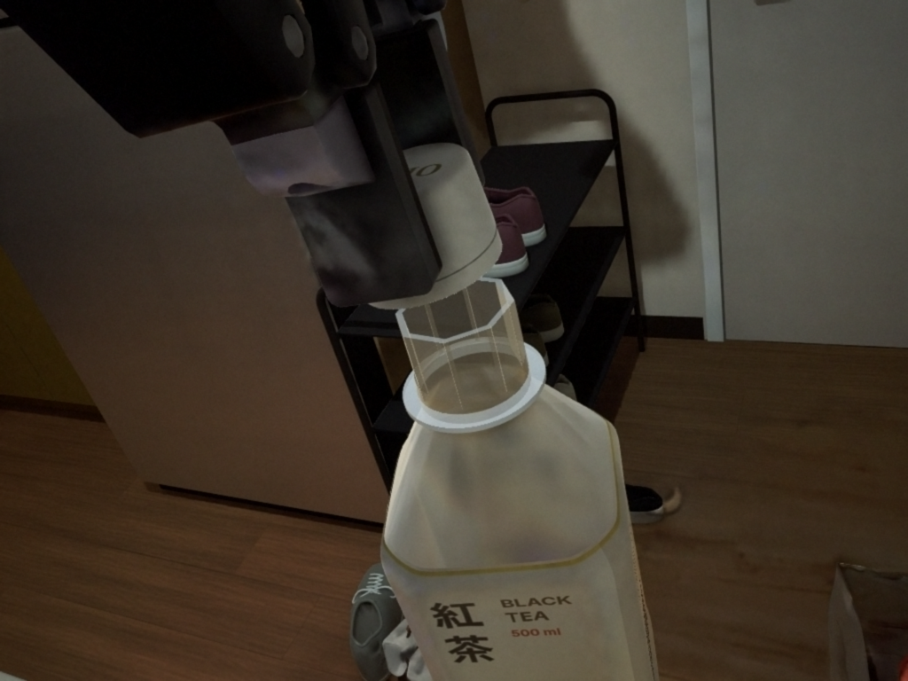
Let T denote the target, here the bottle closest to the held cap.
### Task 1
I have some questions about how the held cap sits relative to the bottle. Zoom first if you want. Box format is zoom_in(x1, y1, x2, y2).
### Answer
zoom_in(360, 180, 590, 410)
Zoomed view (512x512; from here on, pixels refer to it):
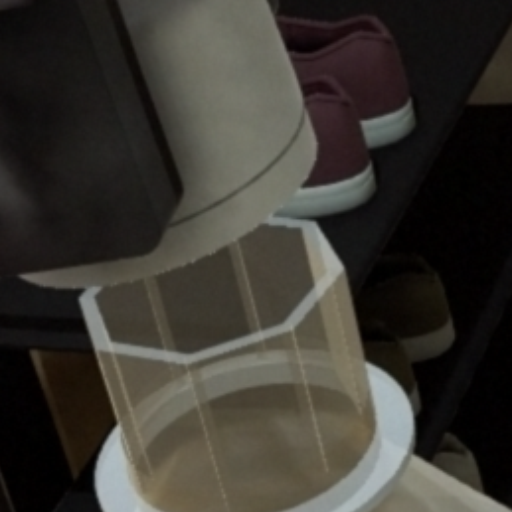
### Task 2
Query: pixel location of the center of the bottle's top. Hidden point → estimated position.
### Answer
(208, 283)
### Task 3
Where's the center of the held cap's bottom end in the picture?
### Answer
(158, 194)
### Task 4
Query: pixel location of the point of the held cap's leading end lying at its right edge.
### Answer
(317, 136)
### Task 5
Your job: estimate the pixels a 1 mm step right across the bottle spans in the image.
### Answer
10.6
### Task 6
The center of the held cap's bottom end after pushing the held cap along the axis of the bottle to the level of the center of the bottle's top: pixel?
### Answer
(181, 275)
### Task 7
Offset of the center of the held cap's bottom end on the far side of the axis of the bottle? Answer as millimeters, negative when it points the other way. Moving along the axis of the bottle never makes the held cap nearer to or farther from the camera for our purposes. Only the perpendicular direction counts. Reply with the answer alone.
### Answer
2.7
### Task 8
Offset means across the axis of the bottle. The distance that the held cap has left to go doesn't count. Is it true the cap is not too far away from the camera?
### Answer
No
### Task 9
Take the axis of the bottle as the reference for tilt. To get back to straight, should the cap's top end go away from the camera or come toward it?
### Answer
Toward
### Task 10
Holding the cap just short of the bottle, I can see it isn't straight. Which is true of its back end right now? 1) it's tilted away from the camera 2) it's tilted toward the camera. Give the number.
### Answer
1
